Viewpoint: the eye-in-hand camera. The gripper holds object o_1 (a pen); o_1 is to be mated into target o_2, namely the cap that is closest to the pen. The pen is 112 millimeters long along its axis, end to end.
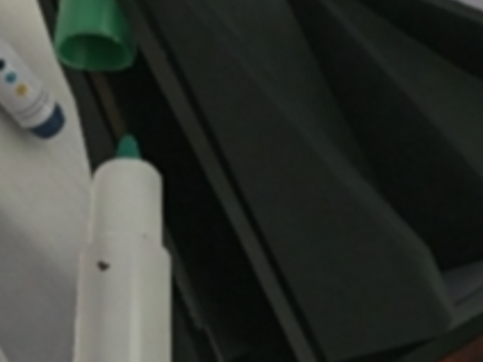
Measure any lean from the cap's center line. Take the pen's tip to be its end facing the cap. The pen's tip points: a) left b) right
a
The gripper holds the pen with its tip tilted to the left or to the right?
The tip is tilted to the left.
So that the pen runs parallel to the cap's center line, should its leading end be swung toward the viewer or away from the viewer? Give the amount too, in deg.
7 degrees toward
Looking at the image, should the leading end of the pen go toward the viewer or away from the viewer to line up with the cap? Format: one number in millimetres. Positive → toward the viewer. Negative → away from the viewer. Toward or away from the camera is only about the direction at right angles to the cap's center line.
1.6
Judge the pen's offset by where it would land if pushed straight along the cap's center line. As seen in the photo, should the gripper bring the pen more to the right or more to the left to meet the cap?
It should bring it more to the left.
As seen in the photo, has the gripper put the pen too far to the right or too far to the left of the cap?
It has put it too far to the right.
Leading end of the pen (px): [128, 136]
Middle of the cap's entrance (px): [93, 52]
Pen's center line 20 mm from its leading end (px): [124, 265]
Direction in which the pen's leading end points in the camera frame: [0.01, -0.83, 0.56]
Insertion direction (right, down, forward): [0.08, -0.89, 0.45]
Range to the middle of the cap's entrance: 13.9 cm
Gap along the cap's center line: 12.3 mm
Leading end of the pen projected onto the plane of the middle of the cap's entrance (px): [135, 62]
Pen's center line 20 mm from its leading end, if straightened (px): [114, 271]
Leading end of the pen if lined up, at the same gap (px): [84, 126]
